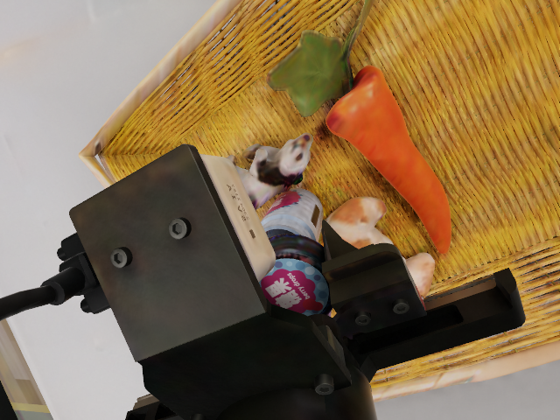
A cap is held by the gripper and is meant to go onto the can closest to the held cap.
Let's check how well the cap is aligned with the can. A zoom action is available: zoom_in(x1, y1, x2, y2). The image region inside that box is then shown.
zoom_in(210, 150, 410, 350)
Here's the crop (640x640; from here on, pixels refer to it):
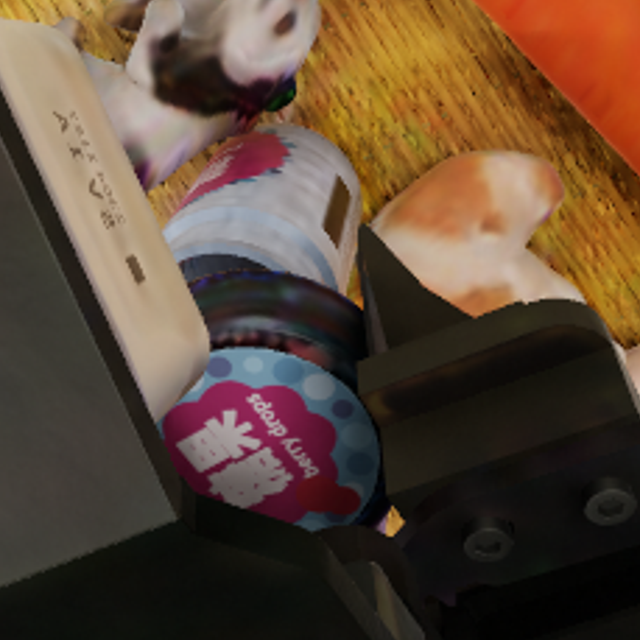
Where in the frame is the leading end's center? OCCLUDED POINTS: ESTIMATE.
(258, 395)
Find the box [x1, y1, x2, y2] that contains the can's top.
[130, 242, 323, 419]
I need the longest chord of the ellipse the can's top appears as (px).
195 px
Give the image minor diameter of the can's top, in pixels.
168 px
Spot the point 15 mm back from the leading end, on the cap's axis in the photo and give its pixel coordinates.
(252, 448)
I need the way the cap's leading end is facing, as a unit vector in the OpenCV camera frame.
[0.09, -0.39, 0.92]
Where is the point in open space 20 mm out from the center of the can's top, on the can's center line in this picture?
(203, 384)
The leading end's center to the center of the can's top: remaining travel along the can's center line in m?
0.0323 m
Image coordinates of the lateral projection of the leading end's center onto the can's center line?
(188, 420)
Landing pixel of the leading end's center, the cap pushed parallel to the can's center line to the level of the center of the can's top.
(286, 310)
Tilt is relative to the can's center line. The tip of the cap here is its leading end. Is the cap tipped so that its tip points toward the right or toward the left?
Its tip points toward the left.
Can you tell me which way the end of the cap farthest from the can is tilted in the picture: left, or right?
Right
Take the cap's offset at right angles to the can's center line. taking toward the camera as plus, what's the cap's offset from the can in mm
+10.1 mm
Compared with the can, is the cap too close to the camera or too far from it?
Too close
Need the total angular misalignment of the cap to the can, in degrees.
6.5 degrees
